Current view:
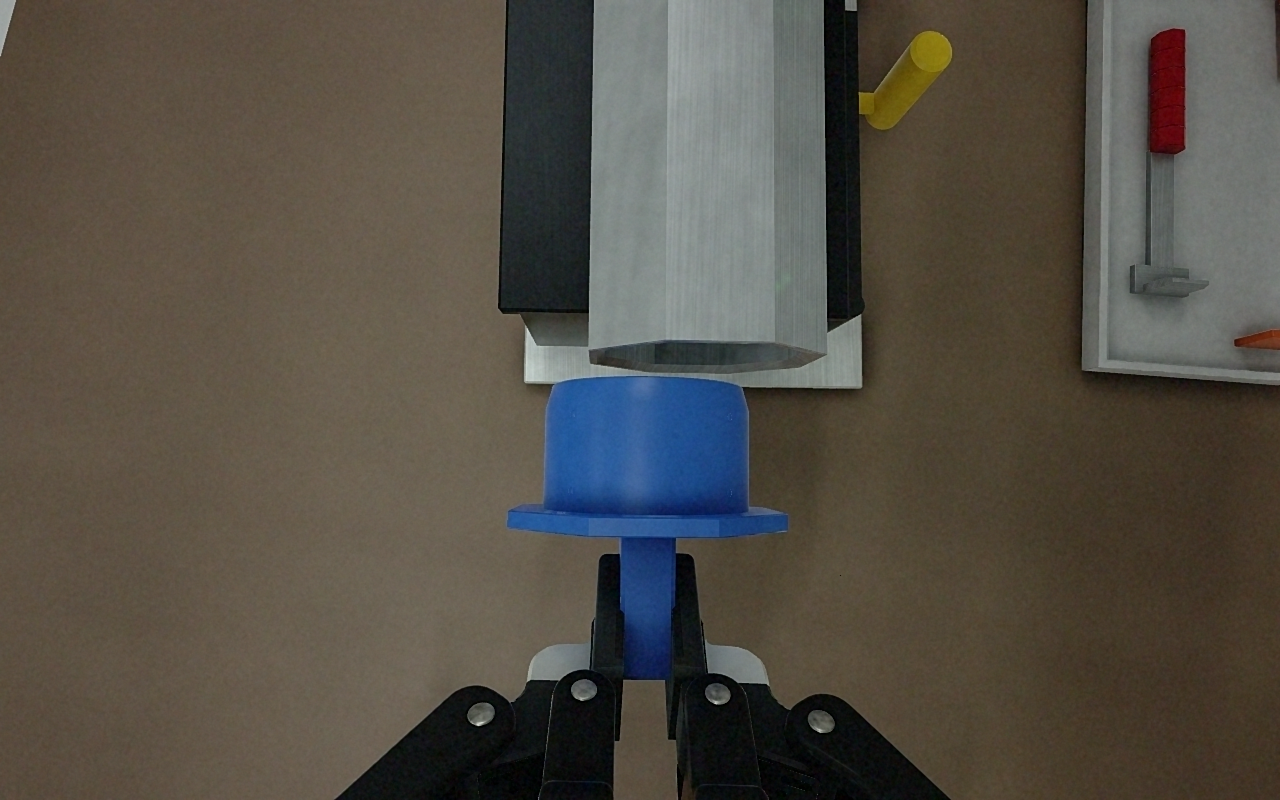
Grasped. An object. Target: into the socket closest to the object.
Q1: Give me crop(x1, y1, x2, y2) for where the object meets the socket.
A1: crop(320, 130, 990, 800)
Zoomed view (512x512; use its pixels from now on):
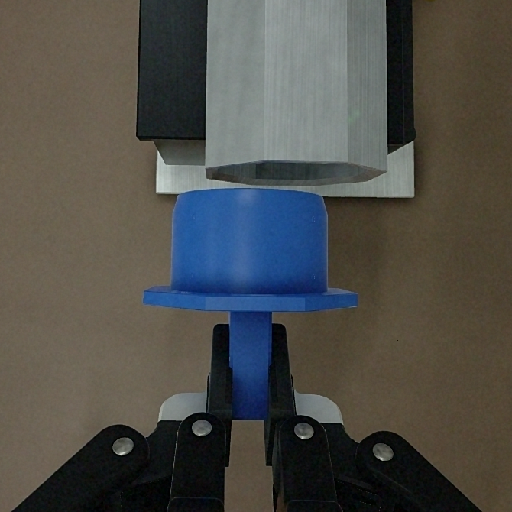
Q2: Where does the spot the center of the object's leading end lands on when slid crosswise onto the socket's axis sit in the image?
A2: (291, 200)
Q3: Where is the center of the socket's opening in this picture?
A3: (291, 175)
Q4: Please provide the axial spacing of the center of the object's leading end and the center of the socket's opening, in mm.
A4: 8.4 mm
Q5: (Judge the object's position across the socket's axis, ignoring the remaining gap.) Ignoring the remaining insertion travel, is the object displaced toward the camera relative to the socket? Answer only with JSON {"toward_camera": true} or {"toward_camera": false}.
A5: {"toward_camera": true}
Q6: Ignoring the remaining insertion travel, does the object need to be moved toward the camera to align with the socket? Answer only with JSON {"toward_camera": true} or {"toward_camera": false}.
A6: {"toward_camera": false}
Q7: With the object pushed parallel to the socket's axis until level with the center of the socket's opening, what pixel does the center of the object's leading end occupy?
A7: (250, 170)
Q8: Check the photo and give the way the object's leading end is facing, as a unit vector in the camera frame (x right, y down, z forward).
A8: [0.01, -1.00, 0.09]
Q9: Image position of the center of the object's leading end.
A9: (250, 196)
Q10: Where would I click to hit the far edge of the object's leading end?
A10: (252, 203)
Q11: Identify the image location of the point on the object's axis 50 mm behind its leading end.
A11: (248, 358)
